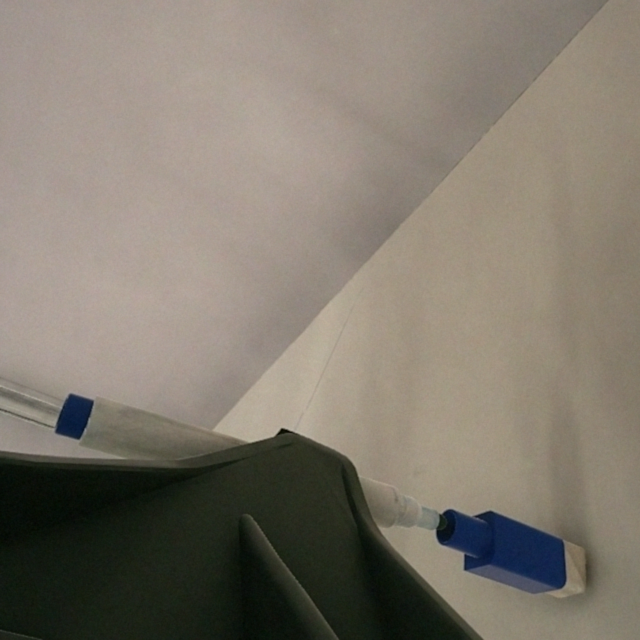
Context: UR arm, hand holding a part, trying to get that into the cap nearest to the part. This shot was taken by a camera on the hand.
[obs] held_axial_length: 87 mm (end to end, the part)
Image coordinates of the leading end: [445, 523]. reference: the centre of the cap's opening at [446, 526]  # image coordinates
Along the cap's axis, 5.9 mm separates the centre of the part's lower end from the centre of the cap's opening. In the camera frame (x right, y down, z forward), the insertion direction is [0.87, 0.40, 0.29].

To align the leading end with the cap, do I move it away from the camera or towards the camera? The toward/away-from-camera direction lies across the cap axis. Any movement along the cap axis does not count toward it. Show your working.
Leading end at [445, 523], cap at [446, 526]
Gap along the axis ≈ 5.9 mm
Pushed straight in, it lands at [466, 531]
Its miss has a component of 20.3 px towards the camera
Scale that way ≈ 2.52 px/mm
Offset = 20.3 / 2.52 = 8.1 mm
Answer: Away
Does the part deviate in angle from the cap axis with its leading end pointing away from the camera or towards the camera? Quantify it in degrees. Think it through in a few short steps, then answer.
Leading end at [445, 523]
50 mm back along its center line: [248, 466]
If it were straight, that would be at [248, 450]
The difference has a component of 4.7 px towards the camera
At about 1.34 px/mm, that's 4.7 / 1.34 = 3.5 mm
Its rear end leans asin(3.5 / 50) = 4° that way, so its leading end points away from the camera
Answer: Away, 4 degrees
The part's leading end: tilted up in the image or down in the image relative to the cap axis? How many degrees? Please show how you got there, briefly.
Leading end at [445, 523]
50 mm back along its center line: [248, 466]
If it were straight, that would be at [248, 450]
The difference has a component of 14.9 px down in the image
At about 5.09 px/mm, that's 14.9 / 5.09 = 2.9 mm
Its rear end leans asin(2.9 / 50) = 3° that way, so its leading end points up in the image
Answer: Up, 3 degrees
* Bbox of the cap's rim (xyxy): [436, 511, 455, 541]
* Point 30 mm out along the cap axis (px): [340, 487]
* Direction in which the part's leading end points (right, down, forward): [0.86, 0.35, 0.37]
